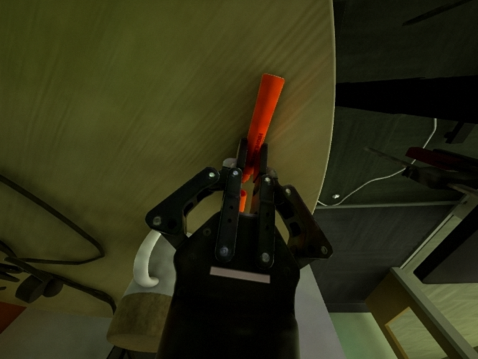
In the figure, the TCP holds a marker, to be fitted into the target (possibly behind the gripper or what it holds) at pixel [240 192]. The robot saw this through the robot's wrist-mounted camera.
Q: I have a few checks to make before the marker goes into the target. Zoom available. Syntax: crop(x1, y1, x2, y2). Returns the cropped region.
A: crop(200, 130, 300, 230)
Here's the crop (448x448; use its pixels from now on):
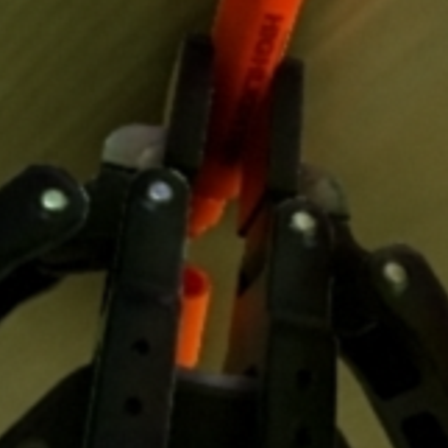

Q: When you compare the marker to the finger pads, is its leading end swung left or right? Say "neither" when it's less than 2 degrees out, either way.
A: neither

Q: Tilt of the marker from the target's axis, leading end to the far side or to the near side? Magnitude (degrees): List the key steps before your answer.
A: If it were straight, the marker would be seen about 57° from end-on
It's seen about 56° from end-on
Its rear end leans 57 - 56 = 1° to the near side, so its leading end points to the far side
Answer: far side, 1 degree
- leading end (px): (188, 241)
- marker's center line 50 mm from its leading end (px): (241, 61)
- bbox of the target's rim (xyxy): [160, 268, 203, 295]
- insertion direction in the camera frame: [-0.12, 0.85, 0.52]
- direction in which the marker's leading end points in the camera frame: [-0.23, 0.81, 0.53]
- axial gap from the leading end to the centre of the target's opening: 14.5 mm
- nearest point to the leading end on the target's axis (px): (188, 237)
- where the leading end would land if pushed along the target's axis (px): (181, 284)
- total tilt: 7 degrees
